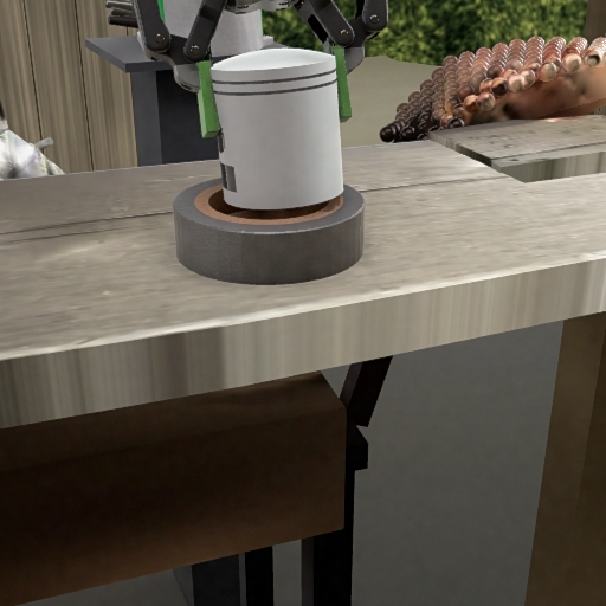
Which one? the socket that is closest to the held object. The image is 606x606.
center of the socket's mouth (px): (269, 199)
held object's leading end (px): (283, 193)
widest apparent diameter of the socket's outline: 121 px
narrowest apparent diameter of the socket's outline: 38 px
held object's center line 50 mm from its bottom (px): (276, 105)
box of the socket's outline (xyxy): [208, 182, 329, 219]
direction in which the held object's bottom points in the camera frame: [0.08, 0.93, 0.36]
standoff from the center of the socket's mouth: 3.5 mm
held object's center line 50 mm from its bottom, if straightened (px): (282, 106)
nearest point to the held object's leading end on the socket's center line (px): (269, 193)
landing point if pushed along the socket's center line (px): (283, 198)
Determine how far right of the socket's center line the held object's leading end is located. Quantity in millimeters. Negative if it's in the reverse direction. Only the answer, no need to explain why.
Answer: 8.5
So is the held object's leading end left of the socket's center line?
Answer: no
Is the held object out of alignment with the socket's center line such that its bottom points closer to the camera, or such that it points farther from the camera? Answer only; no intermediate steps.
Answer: closer
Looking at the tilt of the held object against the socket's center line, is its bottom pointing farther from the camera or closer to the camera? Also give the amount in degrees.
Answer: closer, 4 deg
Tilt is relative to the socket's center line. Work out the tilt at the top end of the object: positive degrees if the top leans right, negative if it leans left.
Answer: -4°
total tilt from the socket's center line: 6 deg
